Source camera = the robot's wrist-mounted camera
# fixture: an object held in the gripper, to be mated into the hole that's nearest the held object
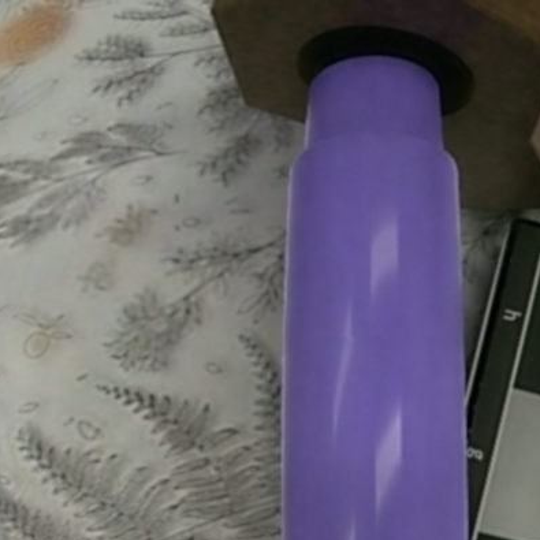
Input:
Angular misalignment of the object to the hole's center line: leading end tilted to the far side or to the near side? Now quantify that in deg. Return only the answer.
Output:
3° to the far side
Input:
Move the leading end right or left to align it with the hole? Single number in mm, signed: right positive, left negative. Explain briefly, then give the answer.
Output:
Leading end at (374, 87), hole at (385, 76)
Gap along the axis ≈ 3.1 mm
Pushed straight in, it lands at (377, 76)
Its miss has a component of 7.7 px left
Scale that way ≈ 5.15 px/mm
Offset = 7.7 / 5.15 = 1.5 mm
Answer: 1.5
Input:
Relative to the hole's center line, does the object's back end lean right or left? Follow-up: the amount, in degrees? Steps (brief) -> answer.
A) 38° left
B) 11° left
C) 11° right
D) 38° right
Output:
Leading end at (374, 87)
50 mm back along its center line: (373, 312)
If it were straight, that would be at (320, 311)
The difference has a component of 51.5 px right
At about 5.58 px/mm, that's 51.5 / 5.58 = 9.2 mm
Its back end leans asin(9.2 / 50) = 11° that way, so its leading end points left
Answer: C
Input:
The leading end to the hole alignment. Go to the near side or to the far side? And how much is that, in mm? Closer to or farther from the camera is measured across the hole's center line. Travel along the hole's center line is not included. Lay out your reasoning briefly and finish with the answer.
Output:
Leading end at (374, 87), hole at (385, 76)
Gap along the axis ≈ 3.1 mm
Pushed straight in, it lands at (377, 76)
Its miss has a component of 1.2 px to the far side
Scale that way ≈ 2.54 px/mm
Offset = 1.2 / 2.54 = 0.5 mm
Answer: 0.5 mm to the near side
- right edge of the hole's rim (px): (473, 97)
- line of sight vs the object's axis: 55°
